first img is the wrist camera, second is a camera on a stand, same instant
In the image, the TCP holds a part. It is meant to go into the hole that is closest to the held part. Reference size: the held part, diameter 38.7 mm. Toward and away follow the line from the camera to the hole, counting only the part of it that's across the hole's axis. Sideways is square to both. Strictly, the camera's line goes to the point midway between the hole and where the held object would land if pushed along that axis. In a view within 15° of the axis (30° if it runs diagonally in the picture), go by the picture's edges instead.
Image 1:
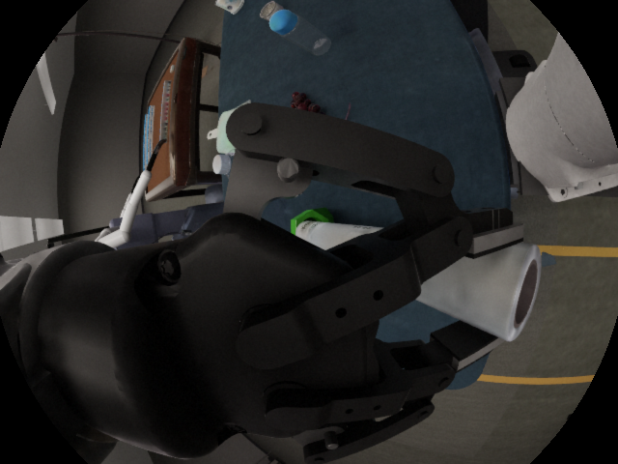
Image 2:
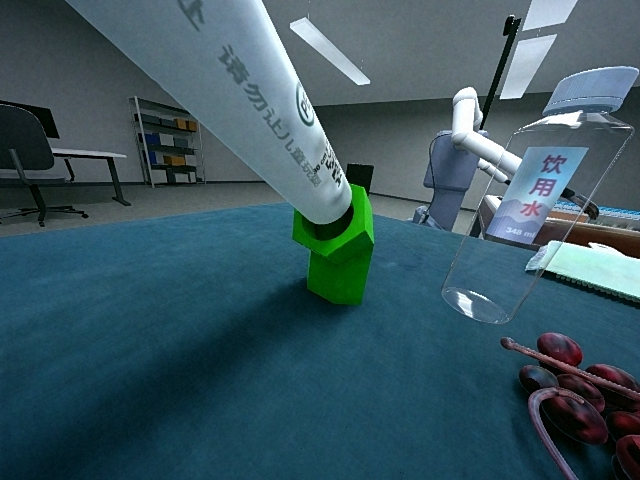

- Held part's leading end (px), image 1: (307, 233)
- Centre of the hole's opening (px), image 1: (312, 229)
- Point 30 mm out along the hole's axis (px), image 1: (319, 230)
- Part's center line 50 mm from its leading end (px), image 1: (317, 236)
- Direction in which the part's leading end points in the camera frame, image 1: [-0.28, -0.07, 0.96]
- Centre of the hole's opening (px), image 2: (326, 214)
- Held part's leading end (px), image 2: (326, 200)
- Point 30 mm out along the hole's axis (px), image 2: (307, 193)
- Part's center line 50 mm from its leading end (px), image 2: (290, 152)
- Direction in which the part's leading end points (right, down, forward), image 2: [0.39, 0.31, 0.86]
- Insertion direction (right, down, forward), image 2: [0.39, 0.30, 0.87]
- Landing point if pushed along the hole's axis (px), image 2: (326, 200)
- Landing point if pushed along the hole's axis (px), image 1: (307, 233)
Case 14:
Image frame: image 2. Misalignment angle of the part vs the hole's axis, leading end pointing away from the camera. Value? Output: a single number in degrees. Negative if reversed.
-1
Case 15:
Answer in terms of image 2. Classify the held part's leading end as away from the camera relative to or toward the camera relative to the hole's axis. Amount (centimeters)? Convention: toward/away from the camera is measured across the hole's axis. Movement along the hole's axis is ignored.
Away, 0.87 cm
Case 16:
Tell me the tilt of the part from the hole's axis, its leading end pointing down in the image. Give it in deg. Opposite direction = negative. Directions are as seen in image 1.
-1
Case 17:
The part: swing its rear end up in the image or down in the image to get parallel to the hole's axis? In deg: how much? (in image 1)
Up, 1°
